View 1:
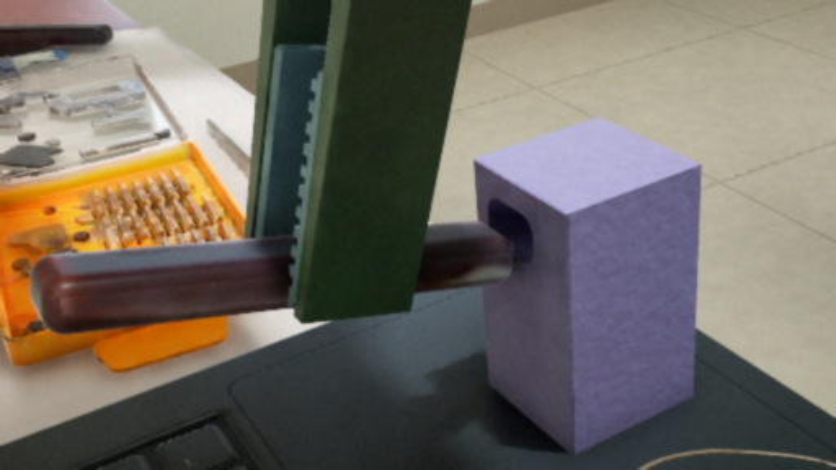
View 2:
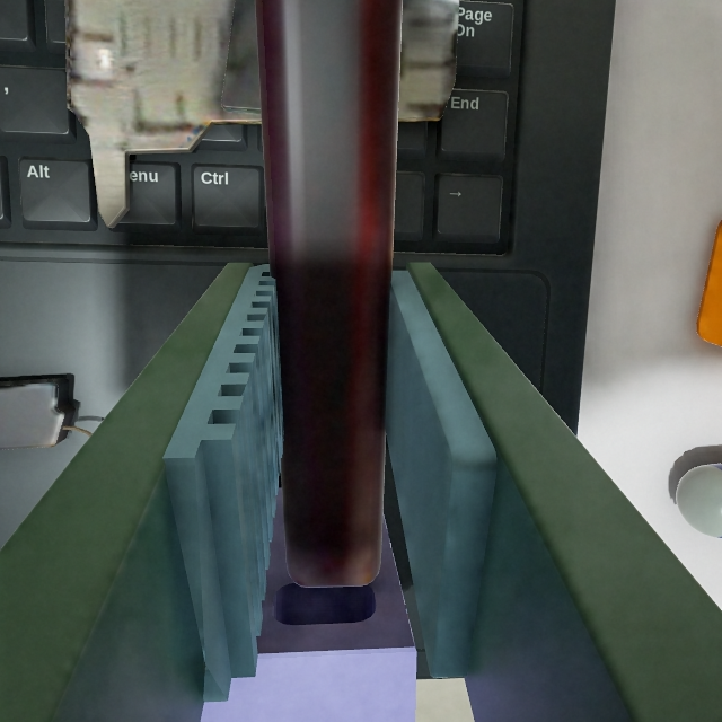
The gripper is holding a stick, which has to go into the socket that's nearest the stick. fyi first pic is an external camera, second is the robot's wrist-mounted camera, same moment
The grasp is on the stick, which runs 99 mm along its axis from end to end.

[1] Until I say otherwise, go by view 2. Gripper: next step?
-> Swing the stick's back end 15° further from the camera, pivoting on its leading end. Shift the stick 1.8 mm to the left and 5.1 mm nearer to the camera. Then slide it straight in.
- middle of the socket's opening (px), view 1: (510, 230)
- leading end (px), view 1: (499, 250)
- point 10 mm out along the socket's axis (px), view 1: (471, 244)
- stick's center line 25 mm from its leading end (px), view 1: (401, 260)
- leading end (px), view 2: (334, 573)
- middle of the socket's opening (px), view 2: (324, 601)
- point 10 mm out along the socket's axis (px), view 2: (323, 545)
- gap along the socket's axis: 2.0 mm
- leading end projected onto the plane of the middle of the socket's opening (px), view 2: (334, 583)
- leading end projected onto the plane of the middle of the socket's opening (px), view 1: (506, 247)
